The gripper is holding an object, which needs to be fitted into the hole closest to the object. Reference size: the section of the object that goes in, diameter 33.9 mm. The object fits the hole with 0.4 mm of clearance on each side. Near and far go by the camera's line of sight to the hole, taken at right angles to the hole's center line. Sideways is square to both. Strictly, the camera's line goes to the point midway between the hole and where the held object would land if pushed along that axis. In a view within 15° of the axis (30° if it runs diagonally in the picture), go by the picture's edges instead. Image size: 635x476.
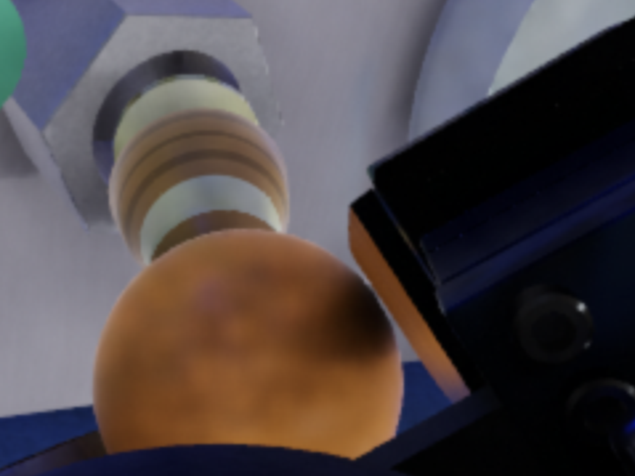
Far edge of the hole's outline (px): (214, 174)
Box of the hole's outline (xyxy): [92, 50, 243, 202]

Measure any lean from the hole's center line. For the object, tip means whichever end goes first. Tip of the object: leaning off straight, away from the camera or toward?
Away

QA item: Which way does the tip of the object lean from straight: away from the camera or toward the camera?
The tip leans 16° away from the camera.

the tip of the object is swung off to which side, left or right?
right

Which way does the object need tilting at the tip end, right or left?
Left
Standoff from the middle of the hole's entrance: 7.1 mm
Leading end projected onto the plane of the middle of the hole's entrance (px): (171, 128)
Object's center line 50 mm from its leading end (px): (219, 270)
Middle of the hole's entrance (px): (169, 128)

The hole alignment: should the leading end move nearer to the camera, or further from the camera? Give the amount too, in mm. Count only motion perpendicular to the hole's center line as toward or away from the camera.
Nearer, 0.3 mm
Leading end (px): (187, 143)
